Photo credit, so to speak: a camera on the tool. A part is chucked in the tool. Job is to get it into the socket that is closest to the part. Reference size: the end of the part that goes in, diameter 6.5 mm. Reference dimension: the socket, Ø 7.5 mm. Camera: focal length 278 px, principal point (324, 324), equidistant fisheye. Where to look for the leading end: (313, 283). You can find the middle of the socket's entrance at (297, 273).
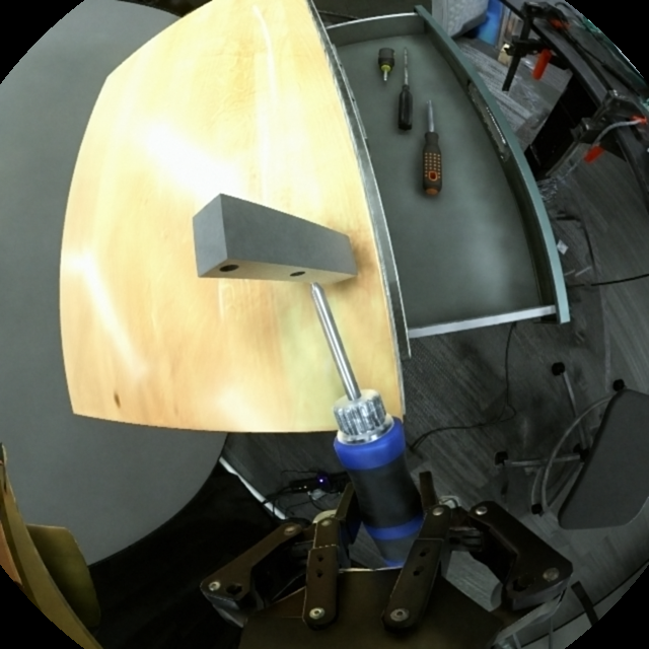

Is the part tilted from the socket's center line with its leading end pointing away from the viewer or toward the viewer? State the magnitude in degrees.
4.6 degrees toward
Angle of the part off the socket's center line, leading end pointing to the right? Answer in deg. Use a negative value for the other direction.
-7.3
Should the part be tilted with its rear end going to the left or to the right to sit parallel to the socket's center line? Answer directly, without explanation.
left
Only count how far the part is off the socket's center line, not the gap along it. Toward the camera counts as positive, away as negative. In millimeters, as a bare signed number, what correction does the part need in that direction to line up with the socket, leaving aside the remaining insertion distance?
-4.8
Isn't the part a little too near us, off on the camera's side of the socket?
Yes
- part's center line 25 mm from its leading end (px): (331, 334)
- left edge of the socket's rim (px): (289, 275)
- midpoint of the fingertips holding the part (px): (392, 489)
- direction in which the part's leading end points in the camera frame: [-0.33, -0.94, -0.04]
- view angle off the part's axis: 83.7 degrees
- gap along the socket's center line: 7.1 mm
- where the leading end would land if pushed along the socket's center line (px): (310, 268)
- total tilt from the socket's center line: 8.6 degrees
